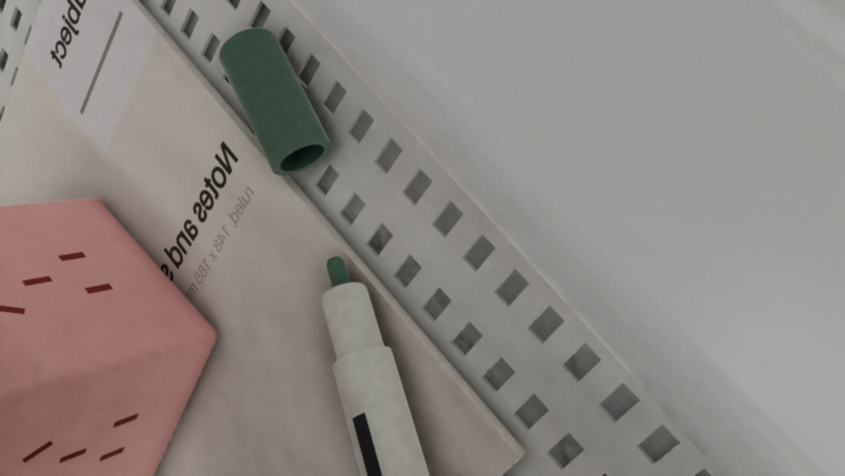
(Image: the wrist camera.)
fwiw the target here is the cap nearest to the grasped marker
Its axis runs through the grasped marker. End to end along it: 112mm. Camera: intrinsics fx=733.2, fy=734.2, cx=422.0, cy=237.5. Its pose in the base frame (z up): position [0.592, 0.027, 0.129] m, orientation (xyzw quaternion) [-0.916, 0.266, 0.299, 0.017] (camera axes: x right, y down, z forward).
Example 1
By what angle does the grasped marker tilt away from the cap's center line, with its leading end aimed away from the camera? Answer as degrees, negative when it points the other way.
11
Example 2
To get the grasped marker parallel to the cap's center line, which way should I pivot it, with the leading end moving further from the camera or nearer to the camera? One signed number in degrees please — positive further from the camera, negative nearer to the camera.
-11
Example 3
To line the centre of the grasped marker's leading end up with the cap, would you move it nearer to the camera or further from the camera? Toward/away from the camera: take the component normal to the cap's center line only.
nearer
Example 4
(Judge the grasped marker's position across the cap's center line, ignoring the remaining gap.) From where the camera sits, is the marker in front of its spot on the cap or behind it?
behind
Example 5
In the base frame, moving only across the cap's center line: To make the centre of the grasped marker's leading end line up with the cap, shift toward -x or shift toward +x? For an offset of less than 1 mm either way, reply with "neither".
+x
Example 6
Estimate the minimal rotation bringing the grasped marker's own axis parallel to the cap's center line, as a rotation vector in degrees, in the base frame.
[14, 0, 0]
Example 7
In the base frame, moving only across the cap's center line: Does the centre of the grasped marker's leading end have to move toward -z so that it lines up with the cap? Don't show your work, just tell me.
no
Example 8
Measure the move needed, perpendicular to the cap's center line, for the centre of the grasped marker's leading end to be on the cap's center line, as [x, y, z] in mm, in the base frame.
[5.9, 0.1, 1.8]
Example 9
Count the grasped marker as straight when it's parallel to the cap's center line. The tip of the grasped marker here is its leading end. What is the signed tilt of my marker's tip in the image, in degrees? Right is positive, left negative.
9°
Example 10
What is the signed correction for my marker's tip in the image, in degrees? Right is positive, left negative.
-9°
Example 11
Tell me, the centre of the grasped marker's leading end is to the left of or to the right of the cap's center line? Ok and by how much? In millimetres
3.4 mm left
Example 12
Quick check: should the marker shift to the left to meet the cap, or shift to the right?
It should shift to the right.
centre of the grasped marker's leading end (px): (333, 258)
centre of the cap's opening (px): (302, 158)
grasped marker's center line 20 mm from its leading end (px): (358, 344)
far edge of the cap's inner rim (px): (306, 166)
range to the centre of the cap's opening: 16.0 cm
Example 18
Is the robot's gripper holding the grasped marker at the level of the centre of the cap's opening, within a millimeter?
no
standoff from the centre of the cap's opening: 21.5 mm
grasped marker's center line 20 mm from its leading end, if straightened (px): (374, 341)
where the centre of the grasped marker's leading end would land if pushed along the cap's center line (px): (292, 172)
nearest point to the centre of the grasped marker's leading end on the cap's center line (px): (345, 245)
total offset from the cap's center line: 6.2 mm
